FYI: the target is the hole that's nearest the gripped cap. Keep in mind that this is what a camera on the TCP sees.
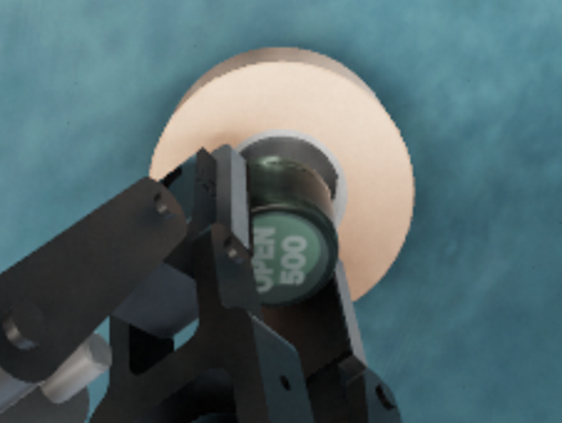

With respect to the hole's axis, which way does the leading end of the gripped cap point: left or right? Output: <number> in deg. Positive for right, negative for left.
-2
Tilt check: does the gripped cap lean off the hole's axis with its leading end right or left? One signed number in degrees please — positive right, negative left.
-2
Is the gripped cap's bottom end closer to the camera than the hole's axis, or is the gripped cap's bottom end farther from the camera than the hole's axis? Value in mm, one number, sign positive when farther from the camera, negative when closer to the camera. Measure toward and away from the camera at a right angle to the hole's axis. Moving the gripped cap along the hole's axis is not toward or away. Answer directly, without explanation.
-2
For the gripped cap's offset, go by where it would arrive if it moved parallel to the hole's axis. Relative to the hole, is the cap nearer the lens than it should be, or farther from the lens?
Nearer
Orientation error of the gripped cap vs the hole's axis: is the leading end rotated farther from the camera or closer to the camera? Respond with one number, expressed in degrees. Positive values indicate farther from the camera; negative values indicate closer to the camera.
-16
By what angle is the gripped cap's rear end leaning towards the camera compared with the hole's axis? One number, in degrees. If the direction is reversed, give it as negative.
-16
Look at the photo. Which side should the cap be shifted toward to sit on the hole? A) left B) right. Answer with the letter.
B
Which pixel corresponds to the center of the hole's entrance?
(281, 194)
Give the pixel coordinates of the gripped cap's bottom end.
(270, 208)
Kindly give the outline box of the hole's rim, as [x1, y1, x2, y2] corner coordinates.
[221, 135, 340, 253]
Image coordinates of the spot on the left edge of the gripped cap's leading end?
(209, 211)
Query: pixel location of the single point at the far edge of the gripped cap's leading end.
(271, 259)
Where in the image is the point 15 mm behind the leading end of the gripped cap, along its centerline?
(273, 247)
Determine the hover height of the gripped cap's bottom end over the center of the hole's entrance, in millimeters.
16 mm
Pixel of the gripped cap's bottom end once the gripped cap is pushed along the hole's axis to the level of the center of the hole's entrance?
(270, 187)
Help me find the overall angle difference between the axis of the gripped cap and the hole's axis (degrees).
16°
